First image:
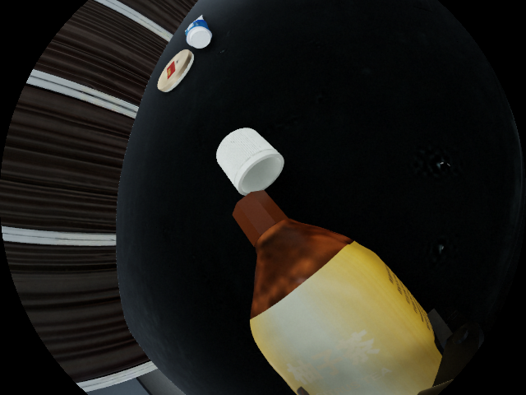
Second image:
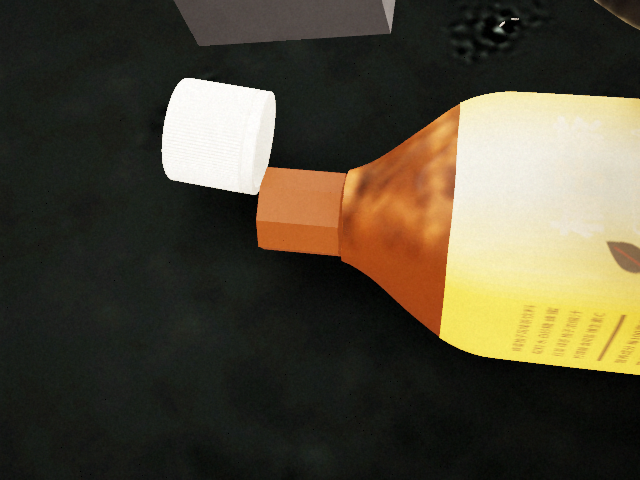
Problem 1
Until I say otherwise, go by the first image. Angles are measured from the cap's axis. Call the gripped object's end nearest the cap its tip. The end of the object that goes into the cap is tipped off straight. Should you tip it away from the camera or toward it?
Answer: toward
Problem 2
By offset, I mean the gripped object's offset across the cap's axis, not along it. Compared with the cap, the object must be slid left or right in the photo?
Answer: Right
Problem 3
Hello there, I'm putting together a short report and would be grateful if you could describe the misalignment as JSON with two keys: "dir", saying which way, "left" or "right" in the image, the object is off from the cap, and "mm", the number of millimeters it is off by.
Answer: {"dir": "left", "mm": 14.7}
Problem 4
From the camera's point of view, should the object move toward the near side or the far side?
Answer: Toward the near side.
